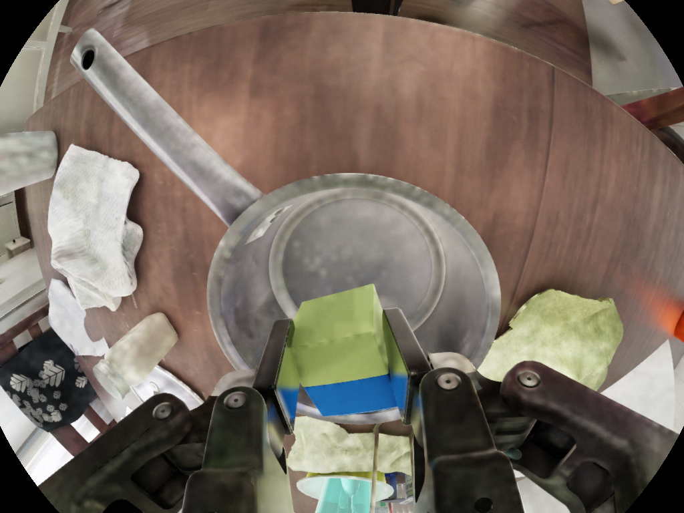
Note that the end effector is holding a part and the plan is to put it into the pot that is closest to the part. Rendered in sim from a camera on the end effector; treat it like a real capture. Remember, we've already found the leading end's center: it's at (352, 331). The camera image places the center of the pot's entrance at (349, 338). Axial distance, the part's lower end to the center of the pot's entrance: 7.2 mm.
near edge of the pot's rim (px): (364, 184)
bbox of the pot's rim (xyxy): [212, 183, 493, 421]
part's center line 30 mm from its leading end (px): (345, 379)
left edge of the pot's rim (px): (214, 317)
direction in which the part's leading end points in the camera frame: [0.11, -0.35, 0.93]
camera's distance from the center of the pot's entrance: 13.1 cm
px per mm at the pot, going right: 2.0
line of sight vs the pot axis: 39°
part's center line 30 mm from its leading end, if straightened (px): (346, 380)
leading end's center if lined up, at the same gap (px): (347, 348)
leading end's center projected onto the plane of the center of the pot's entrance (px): (353, 321)

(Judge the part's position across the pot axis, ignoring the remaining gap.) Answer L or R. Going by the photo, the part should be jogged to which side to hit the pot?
L

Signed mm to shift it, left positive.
1 mm

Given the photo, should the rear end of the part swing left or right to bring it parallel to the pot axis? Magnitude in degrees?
right, 1°

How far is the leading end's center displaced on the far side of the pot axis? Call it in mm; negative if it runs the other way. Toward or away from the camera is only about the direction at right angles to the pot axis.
-10

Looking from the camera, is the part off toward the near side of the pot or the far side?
Near side

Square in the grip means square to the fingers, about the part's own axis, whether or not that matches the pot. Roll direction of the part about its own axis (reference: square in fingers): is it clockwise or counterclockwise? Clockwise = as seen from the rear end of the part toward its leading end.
counterclockwise
